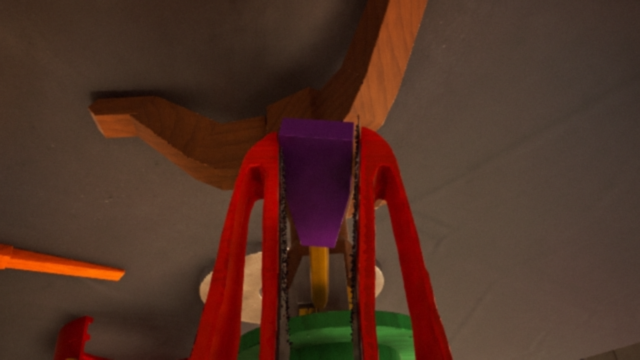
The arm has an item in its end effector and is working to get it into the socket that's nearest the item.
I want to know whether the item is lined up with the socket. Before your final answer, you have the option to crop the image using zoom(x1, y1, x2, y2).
zoom(270, 230, 370, 330)
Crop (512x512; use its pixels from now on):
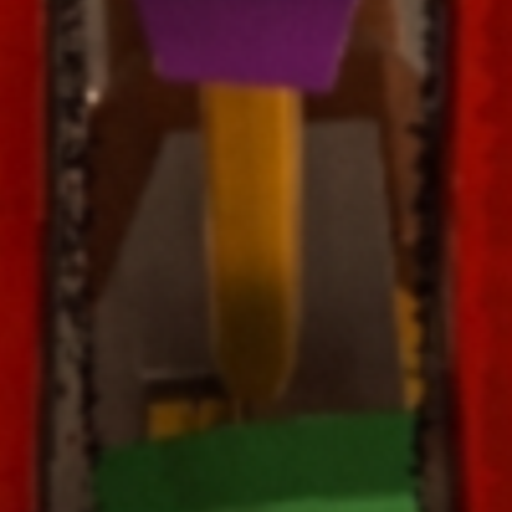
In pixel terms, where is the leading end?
(257, 371)
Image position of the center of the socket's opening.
(194, 418)
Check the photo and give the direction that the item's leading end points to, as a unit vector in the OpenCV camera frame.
[0.01, 0.68, 0.74]
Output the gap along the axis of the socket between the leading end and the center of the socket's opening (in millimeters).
2.5 mm
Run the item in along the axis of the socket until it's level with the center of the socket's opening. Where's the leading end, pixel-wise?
(256, 387)
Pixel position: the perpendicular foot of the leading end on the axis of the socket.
(193, 402)
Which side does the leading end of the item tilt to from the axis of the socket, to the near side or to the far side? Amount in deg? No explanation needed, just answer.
near side, 8°
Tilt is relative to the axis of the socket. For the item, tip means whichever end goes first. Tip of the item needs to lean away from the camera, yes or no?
Yes
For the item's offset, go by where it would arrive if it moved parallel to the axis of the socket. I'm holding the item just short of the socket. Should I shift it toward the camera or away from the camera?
I should shift it toward the camera.
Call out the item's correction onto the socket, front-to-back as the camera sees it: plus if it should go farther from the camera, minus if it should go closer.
-2.0 mm
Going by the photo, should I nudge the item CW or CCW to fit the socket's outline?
Nudge it 11° CCW.
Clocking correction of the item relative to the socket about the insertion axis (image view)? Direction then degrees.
CCW 11 deg
